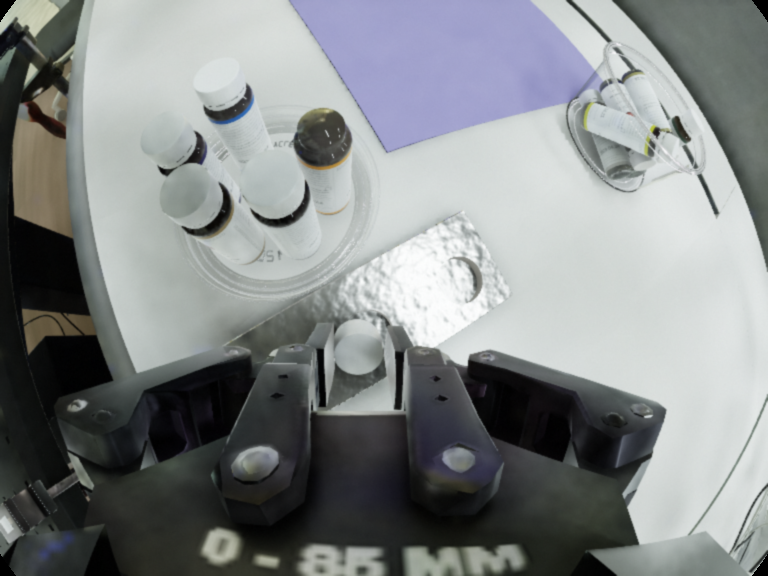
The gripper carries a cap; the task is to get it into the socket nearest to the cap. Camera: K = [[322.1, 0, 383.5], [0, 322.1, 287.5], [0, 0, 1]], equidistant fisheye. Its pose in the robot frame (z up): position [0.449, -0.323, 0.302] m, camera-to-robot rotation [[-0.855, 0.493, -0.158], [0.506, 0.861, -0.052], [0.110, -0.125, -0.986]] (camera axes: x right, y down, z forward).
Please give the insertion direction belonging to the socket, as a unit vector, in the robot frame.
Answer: [0.00, 0.00, -1.00]
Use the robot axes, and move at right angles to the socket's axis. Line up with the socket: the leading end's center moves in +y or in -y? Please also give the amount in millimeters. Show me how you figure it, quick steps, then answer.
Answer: Move right ≈ 6.5 mm, along [-0.86, 0.51, 0.00]
Move down in the image ≈ -1.5 mm, along [0.51, 0.86, 0.00]
y: 6.5 × 0.51 + -1.5 × 0.86 = 2.0 mm
Final answer: +y, 2.0 mm
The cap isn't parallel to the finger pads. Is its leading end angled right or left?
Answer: left
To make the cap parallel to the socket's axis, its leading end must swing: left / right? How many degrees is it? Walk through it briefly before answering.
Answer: Leading end at [356, 339]
10 mm back along its center line: [358, 350]
If it were straight, that would be at [357, 339]
The difference has a component of 1.1 px right
At about 2.34 px/mm, that's 1.1 / 2.34 = 0.5 mm
Its rear end leans asin(0.5 / 10) = 3° that way, so its leading end points left
Final answer: right, 3 degrees
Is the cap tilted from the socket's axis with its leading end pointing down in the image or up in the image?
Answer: up
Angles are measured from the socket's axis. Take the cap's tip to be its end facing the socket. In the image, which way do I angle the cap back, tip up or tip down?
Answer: Tip down
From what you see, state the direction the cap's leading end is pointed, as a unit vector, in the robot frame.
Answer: [-0.20, -0.43, -0.88]
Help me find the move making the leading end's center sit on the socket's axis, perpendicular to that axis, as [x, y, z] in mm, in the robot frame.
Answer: [-6.3, 2.0, 0.0]
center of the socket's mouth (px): [369, 335]
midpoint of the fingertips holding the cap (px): [358, 345]
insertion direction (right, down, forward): [-0.11, 0.12, 0.99]
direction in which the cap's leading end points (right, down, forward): [-0.14, -0.36, 0.92]
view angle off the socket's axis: 4 degrees
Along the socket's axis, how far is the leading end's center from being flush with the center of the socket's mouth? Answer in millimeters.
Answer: Unclear when looking along the axis: about 5 to 22 mm. A look from the side would settle it.
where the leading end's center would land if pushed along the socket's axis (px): [355, 338]
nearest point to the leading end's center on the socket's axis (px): [370, 335]
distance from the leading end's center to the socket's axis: 6.6 mm
